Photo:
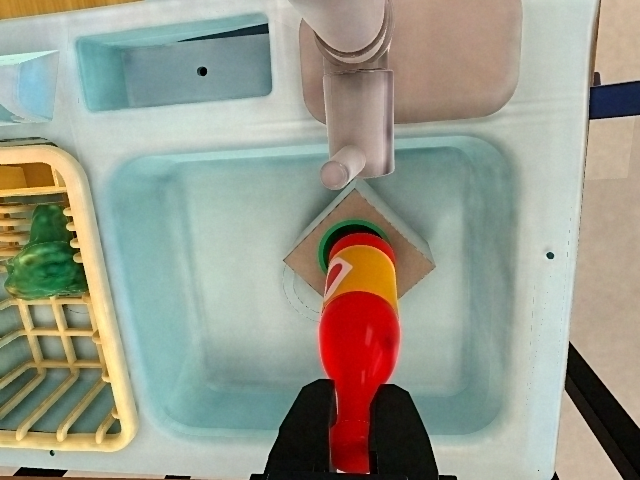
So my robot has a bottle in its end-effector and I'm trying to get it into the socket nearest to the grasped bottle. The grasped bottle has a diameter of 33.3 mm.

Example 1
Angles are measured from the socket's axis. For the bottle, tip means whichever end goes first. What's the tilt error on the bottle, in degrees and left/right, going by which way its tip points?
3° left

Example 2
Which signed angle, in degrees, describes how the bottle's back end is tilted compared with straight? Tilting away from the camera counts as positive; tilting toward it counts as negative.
+14°

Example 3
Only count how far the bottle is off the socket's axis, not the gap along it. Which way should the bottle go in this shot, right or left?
It should go left.
